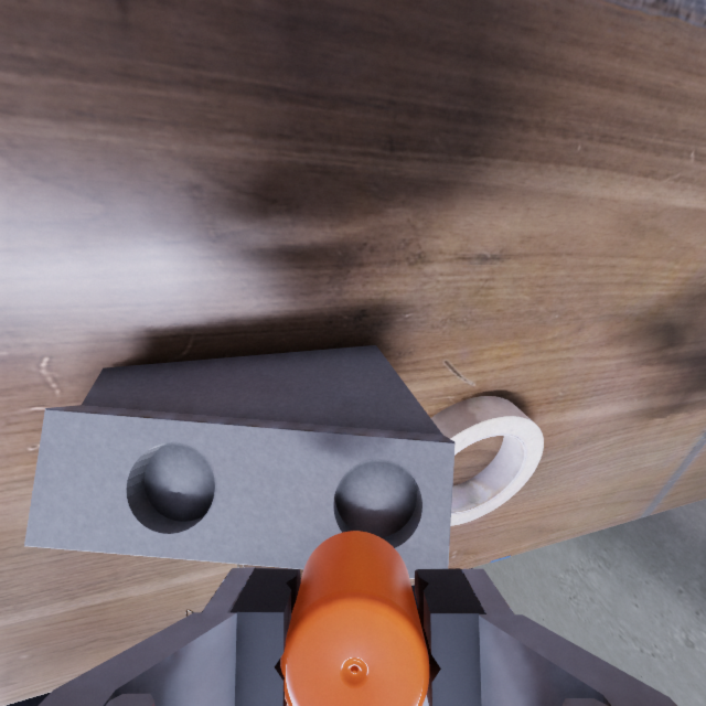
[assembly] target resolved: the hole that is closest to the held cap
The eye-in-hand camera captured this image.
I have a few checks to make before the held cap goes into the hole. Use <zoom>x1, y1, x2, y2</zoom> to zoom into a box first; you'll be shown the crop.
<zoom>210, 406, 510, 706</zoom>
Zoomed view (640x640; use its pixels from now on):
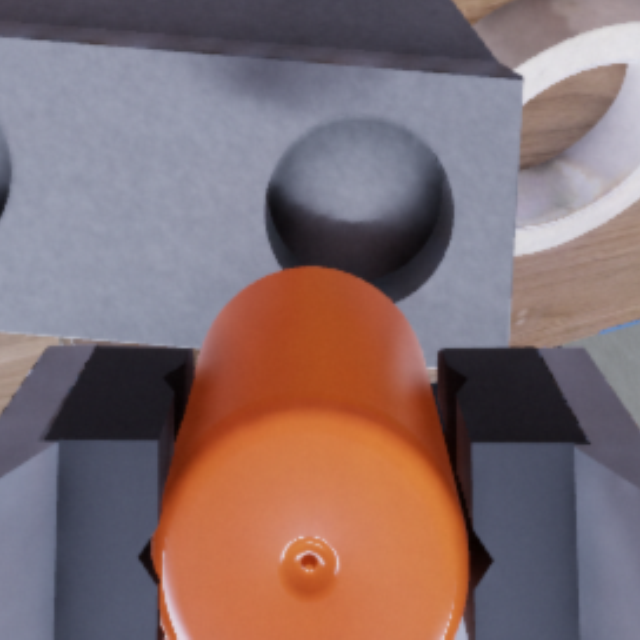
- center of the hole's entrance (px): [359, 211]
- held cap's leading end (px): [311, 385]
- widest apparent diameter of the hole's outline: 196 px
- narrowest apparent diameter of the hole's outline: 188 px
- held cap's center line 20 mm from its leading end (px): [309, 528]
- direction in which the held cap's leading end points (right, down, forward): [0.01, 0.07, 1.00]
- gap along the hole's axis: 34.5 mm
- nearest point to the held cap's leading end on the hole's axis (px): [382, 319]
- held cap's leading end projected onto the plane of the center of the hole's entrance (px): [308, 257]
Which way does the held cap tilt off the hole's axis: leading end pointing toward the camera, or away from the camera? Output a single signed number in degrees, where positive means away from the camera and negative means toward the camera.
-1
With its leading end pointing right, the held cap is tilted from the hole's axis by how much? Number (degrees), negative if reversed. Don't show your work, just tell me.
1
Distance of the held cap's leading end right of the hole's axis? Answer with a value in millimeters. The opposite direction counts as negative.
-8.9
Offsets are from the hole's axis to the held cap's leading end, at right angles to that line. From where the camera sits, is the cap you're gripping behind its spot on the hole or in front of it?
Behind
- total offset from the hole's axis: 10.9 mm
